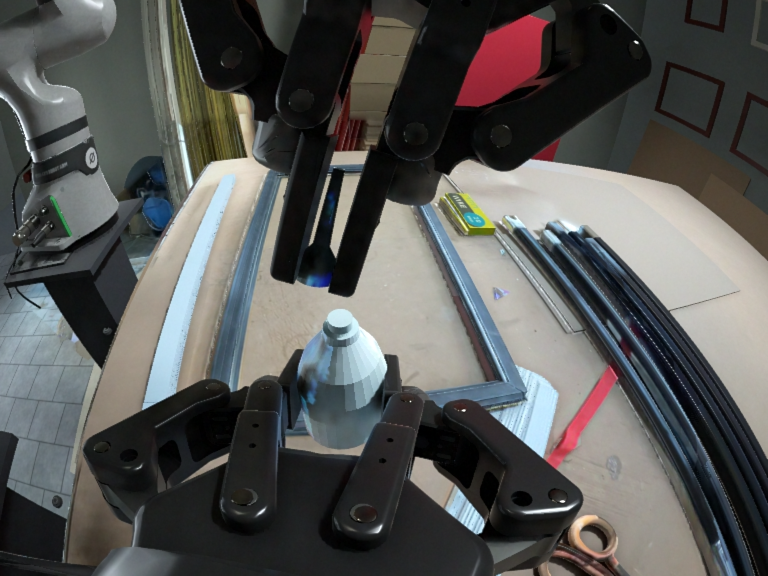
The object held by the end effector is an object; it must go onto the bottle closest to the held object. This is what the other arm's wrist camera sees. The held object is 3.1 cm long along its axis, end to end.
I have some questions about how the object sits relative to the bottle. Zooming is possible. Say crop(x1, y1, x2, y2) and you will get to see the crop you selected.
crop(120, 100, 470, 450)
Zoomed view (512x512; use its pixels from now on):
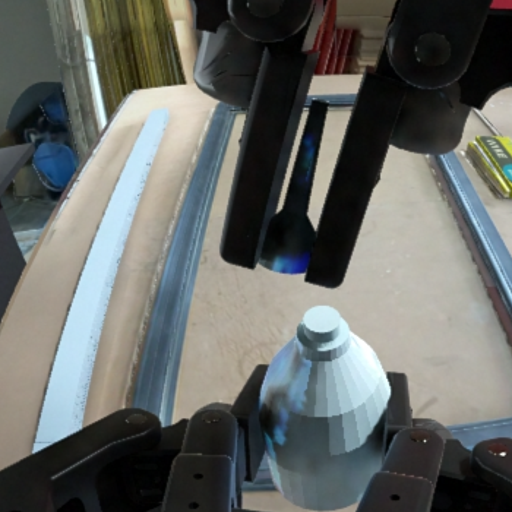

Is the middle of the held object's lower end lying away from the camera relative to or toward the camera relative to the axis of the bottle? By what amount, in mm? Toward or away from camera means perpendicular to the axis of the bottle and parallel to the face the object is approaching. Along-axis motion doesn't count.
6.9 mm toward

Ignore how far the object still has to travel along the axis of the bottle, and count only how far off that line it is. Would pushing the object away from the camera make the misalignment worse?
No

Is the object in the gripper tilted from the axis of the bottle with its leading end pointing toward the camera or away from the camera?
toward

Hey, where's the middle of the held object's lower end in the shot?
(285, 257)

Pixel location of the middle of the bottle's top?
(322, 318)

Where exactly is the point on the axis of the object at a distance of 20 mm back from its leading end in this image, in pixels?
(305, 160)

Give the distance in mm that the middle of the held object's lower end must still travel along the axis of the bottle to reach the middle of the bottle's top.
24.9 mm

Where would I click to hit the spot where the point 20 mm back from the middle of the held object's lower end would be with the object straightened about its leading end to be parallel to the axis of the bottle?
(278, 166)

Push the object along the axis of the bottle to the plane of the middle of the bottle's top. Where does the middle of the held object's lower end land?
(293, 342)
